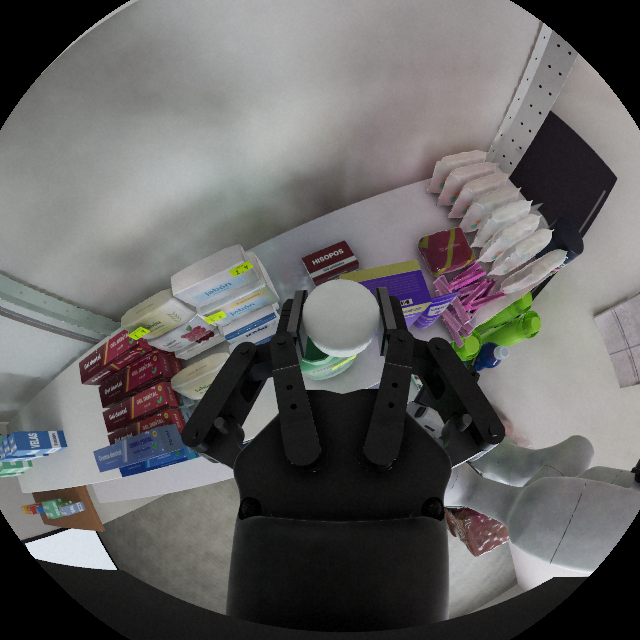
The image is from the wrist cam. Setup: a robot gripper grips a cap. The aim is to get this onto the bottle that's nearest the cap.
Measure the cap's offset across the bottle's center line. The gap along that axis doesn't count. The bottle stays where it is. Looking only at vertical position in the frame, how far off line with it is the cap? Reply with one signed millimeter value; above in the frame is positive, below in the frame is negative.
+3.0 mm
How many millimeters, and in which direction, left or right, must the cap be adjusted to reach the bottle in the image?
22.1 mm, left
